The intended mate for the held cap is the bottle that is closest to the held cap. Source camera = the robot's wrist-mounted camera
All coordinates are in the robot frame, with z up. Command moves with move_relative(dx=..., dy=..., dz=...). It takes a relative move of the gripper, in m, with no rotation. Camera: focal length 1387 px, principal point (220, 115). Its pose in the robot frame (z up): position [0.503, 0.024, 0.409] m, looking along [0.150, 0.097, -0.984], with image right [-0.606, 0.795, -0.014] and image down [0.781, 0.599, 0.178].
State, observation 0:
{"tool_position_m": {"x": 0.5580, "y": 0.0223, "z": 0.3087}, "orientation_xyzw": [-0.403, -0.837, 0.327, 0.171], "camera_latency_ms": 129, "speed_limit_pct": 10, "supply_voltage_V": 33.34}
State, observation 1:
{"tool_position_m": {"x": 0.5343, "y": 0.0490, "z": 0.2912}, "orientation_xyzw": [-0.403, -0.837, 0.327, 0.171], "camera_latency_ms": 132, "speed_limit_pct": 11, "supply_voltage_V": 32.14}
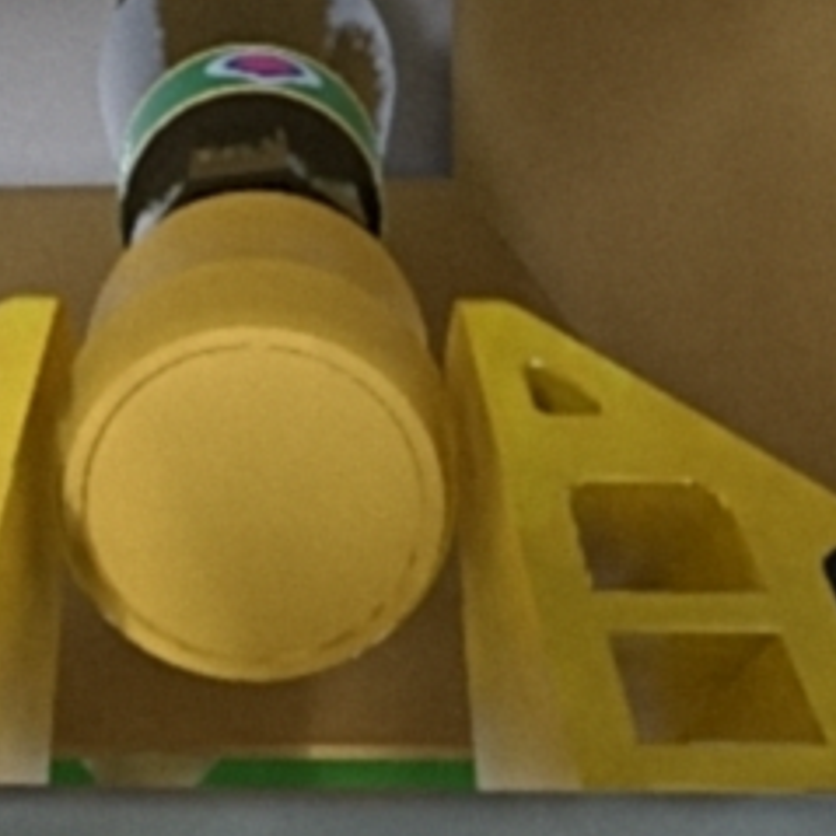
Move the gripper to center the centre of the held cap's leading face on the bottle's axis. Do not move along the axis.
move_relative(dx=-0.0023, dy=-0.0020, dz=0.0000)
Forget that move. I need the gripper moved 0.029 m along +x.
move_relative(dx=0.0290, dy=0.0000, dz=0.0000)
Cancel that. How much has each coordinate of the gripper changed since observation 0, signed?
{"x": -0.0237, "y": 0.0267, "z": -0.0175}
